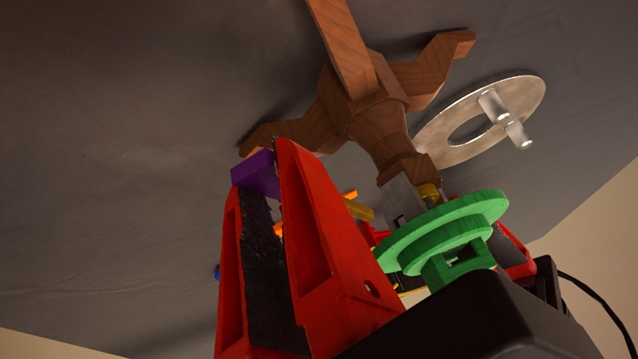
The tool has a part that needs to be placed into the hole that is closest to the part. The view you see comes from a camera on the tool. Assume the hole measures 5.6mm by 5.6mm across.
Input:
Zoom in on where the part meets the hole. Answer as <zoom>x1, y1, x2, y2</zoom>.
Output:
<zoom>300, 160, 410, 270</zoom>
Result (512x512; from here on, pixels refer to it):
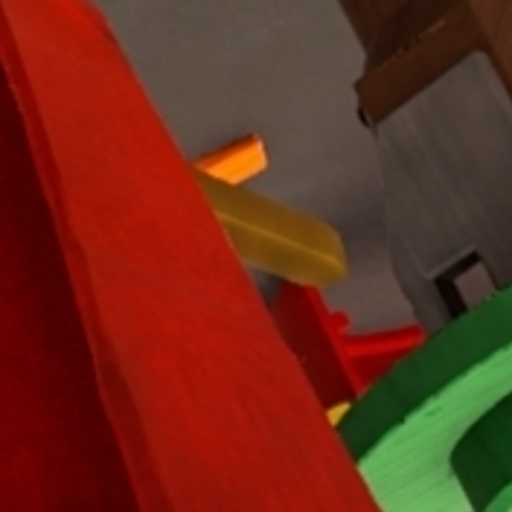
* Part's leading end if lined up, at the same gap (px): [327, 287]

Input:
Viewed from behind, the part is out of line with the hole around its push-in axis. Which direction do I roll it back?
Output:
Counterclockwise

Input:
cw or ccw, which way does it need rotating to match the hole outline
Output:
ccw
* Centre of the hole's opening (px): [464, 289]
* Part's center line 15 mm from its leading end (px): [241, 224]
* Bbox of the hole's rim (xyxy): [429, 249, 499, 330]

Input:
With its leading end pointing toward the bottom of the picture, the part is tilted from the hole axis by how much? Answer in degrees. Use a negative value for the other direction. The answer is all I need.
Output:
11.2

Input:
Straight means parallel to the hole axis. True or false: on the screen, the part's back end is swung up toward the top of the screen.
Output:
True
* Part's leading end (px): [332, 260]
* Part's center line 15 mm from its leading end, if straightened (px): [232, 257]
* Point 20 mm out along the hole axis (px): [349, 287]
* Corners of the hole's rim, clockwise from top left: [429, 279], [472, 249], [499, 300], [455, 330]
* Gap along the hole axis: 24 mm

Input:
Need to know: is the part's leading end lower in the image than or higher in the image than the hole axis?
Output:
Higher
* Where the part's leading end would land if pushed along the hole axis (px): [468, 265]
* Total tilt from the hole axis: 11.5 degrees
